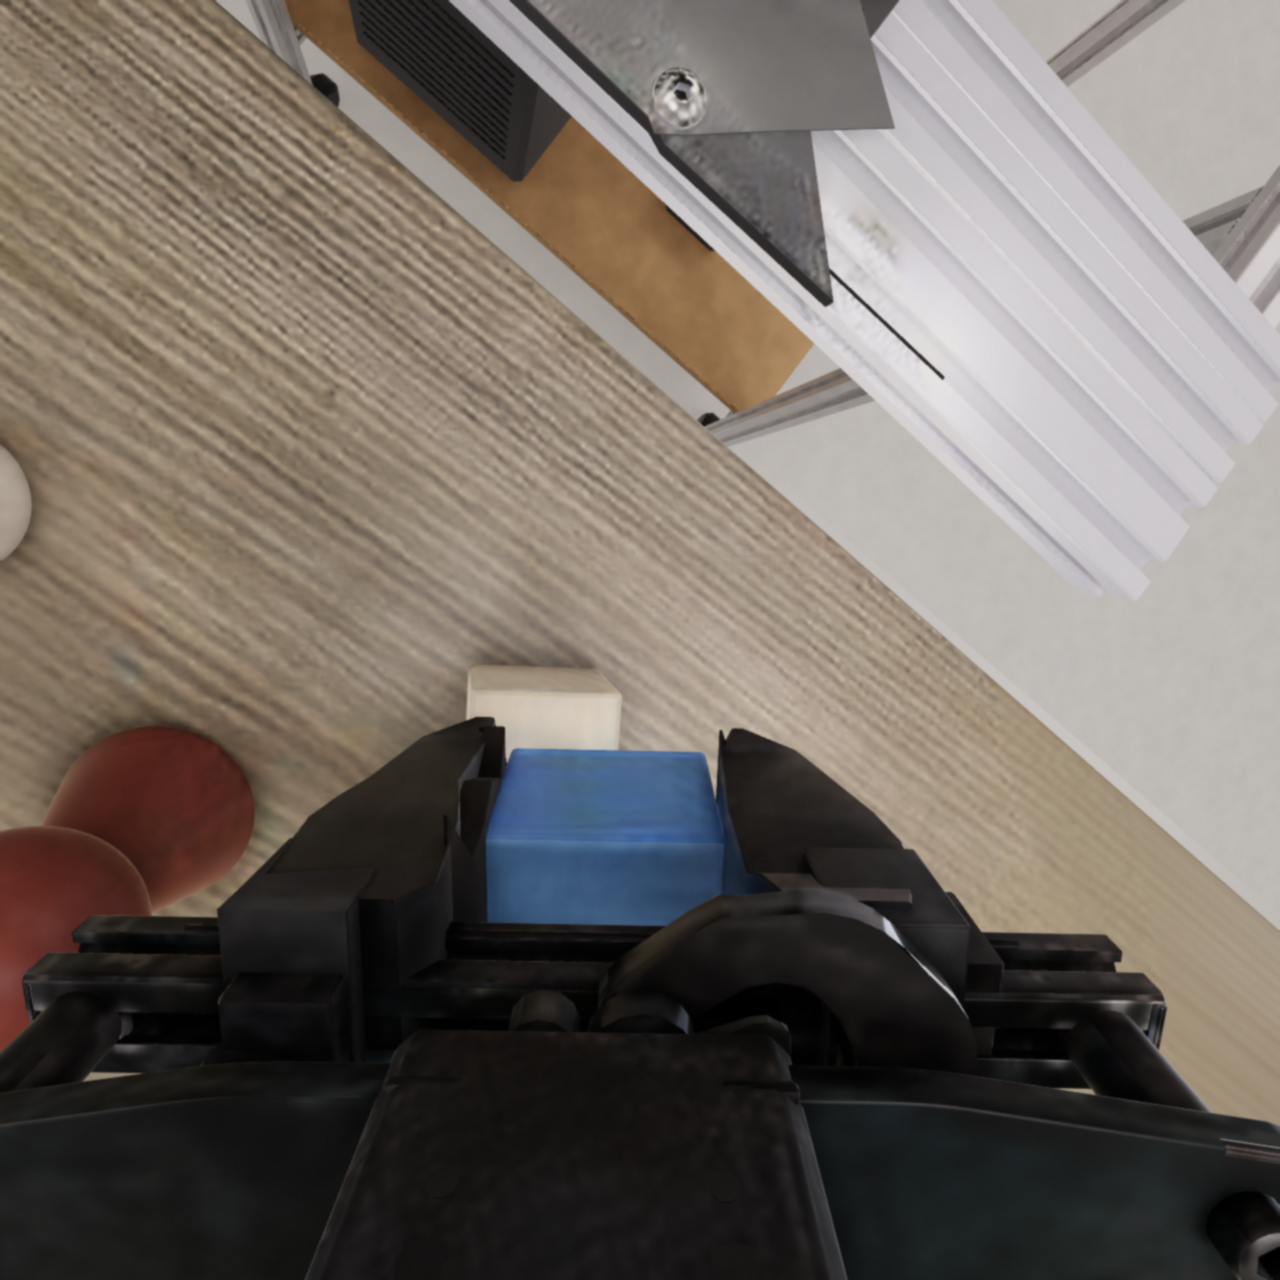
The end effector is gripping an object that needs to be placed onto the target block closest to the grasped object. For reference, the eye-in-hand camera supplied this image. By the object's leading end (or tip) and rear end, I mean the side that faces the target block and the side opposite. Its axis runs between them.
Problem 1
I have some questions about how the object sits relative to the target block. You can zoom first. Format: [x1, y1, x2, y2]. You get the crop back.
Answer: [320, 410, 1100, 1190]
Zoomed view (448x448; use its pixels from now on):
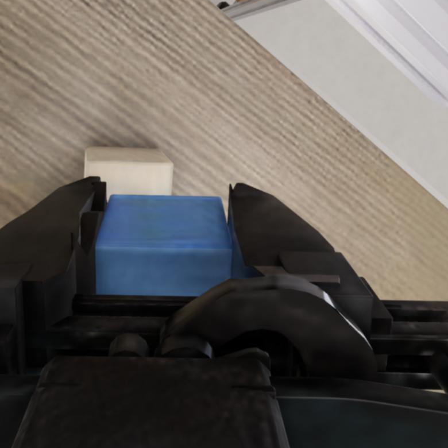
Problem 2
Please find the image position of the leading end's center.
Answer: (164, 293)
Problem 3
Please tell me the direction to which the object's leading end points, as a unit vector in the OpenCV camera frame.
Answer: [-0.01, -0.26, 0.97]
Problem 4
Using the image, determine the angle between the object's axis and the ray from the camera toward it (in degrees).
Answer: 33.9°
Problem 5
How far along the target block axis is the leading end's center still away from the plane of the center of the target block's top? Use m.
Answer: 0.0359 m
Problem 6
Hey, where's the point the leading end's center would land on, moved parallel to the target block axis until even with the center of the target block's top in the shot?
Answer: (146, 246)
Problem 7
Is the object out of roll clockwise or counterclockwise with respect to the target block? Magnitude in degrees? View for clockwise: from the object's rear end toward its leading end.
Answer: counterclockwise, 3.3°
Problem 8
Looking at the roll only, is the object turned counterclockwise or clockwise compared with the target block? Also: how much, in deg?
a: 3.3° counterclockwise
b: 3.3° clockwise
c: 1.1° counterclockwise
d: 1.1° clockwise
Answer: a
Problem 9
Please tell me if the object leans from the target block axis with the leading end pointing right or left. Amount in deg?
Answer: right, 13.1°
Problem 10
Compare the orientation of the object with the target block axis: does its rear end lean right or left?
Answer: left
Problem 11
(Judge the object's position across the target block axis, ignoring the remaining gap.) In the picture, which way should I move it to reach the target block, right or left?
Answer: left
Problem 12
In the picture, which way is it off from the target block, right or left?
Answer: right
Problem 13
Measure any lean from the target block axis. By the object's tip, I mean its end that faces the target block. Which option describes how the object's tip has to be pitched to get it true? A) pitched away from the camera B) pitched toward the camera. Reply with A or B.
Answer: A
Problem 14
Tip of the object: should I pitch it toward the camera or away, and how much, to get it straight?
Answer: Away, 4.3°
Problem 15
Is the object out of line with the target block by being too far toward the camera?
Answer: No
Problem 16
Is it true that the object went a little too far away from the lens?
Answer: Yes
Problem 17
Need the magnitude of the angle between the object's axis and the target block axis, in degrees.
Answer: 13.7°
